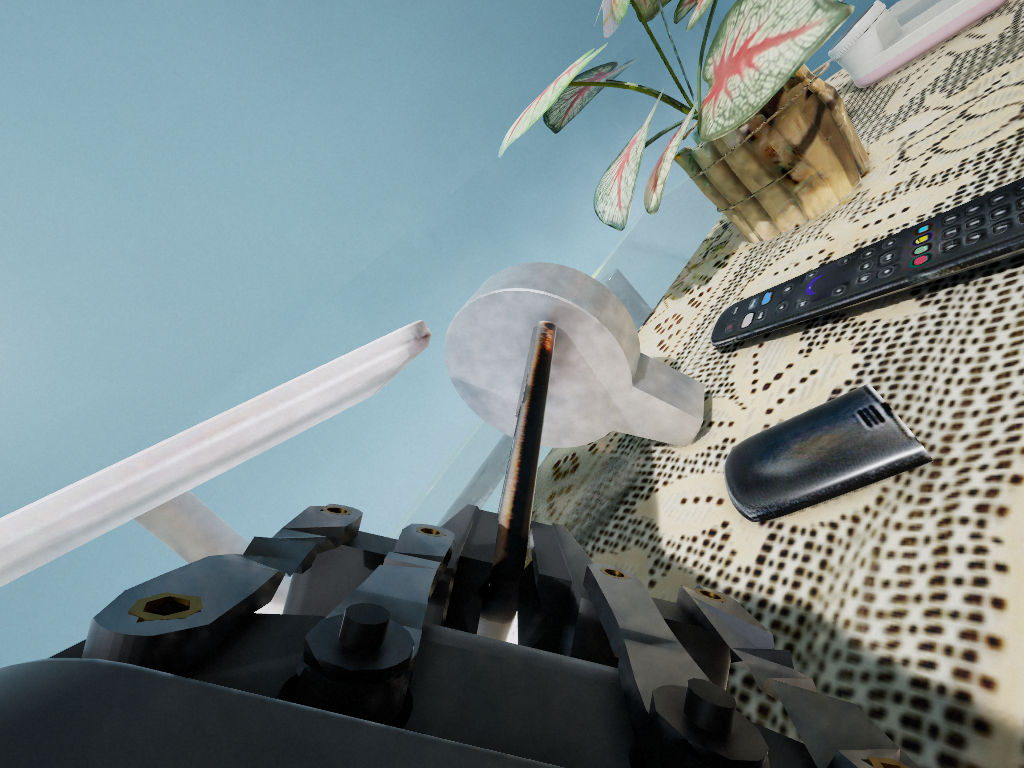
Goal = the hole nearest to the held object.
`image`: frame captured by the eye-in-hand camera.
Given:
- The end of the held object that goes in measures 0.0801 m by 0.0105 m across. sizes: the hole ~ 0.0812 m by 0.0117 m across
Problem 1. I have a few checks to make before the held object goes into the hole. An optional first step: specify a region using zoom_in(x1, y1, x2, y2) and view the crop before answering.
zoom_in(130, 170, 640, 680)
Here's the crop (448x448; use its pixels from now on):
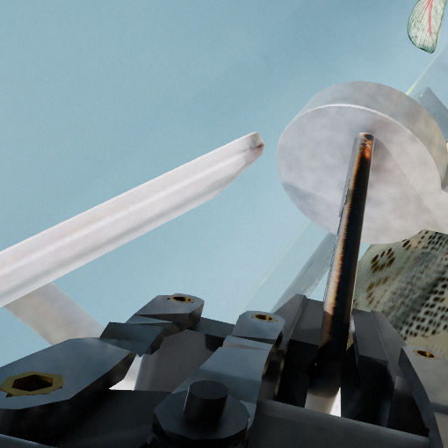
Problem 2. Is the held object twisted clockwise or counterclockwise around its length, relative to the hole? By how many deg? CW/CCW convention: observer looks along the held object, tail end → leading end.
counterclockwise, 0.3°
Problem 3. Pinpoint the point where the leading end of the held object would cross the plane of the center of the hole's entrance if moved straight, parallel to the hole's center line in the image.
(358,173)
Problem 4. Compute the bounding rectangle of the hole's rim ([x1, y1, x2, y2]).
[338, 137, 369, 220]
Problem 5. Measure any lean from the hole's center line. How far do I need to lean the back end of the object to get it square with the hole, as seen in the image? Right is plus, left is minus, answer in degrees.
-9.8°
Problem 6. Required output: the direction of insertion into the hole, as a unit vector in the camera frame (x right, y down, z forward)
[0.34, -0.61, 0.72]
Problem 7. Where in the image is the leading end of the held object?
(356,176)
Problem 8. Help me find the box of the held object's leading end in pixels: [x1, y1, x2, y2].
[343, 133, 371, 212]
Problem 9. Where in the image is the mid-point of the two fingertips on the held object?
(332,334)
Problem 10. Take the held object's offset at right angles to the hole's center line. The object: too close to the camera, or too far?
Too close
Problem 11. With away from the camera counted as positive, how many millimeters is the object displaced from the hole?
-10.7 mm
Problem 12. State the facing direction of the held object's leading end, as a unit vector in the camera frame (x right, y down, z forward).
[0.15, -0.59, 0.79]
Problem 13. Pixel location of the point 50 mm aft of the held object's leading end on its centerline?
(348,222)
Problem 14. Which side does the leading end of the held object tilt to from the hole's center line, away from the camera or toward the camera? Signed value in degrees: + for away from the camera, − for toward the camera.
7.4
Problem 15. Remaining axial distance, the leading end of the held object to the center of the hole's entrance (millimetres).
3.6 mm
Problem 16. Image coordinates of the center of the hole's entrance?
(353,183)
